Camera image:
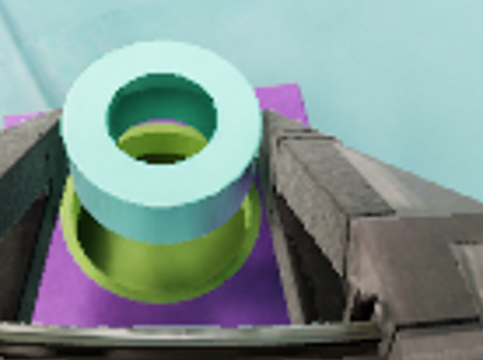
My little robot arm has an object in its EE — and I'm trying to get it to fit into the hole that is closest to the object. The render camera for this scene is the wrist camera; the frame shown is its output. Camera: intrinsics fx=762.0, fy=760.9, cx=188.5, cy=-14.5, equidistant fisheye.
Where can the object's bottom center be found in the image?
(162, 161)
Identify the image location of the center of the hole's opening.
(160, 208)
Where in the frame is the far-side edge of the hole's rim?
(156, 131)
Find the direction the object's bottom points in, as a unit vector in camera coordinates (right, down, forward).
[-0.02, 0.69, 0.72]
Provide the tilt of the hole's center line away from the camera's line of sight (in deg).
25
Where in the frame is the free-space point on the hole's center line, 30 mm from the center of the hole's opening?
(157, 150)
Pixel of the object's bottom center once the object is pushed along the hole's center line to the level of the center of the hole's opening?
(163, 190)
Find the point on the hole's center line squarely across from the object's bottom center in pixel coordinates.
(158, 181)
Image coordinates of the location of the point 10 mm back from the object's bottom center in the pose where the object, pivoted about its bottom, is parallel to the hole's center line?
(161, 140)
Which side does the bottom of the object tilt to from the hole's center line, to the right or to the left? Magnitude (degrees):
1° left
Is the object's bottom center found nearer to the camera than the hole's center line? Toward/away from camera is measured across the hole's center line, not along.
no
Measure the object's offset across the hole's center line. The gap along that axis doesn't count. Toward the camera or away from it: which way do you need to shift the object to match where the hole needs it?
Toward
